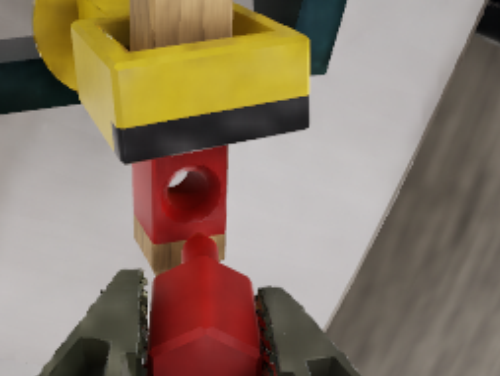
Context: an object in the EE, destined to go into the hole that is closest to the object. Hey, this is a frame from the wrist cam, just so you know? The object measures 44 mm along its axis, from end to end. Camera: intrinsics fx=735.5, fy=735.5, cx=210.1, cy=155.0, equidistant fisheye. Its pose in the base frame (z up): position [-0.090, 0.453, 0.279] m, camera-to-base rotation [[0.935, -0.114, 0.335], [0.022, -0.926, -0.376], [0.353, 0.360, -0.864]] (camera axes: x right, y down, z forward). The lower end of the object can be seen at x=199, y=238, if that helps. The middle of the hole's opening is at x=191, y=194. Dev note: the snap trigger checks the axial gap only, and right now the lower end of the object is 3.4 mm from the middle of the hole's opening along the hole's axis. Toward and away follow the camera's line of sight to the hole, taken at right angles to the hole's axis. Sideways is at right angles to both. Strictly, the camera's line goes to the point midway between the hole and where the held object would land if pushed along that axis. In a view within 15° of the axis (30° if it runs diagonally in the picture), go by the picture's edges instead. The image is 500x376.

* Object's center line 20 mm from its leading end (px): x=201, y=293
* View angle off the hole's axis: 32 deg
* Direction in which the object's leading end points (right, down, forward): [-0.03, -0.38, 0.92]
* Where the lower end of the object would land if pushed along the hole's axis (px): x=193, y=230
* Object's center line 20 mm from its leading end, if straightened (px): x=238, y=289

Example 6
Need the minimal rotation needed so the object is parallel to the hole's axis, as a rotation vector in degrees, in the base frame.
[0, 19, 0]

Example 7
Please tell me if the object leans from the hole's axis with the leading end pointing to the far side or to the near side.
Far side

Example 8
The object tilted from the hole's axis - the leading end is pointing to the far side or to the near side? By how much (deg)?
11 deg to the far side

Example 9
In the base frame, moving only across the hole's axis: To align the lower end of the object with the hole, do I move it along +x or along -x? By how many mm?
1 mm -x

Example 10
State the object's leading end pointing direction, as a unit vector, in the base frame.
[0.33, 0.00, -0.95]

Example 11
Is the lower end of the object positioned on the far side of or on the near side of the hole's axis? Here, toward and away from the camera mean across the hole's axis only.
Far side

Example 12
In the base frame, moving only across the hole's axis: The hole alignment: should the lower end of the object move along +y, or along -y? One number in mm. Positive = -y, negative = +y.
-8

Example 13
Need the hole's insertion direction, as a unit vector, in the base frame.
[0.00, 0.00, -1.00]

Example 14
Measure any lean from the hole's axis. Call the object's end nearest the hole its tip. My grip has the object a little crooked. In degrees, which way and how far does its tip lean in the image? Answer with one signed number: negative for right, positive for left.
-16°

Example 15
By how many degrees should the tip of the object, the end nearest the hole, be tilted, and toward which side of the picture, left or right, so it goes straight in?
16° to the left
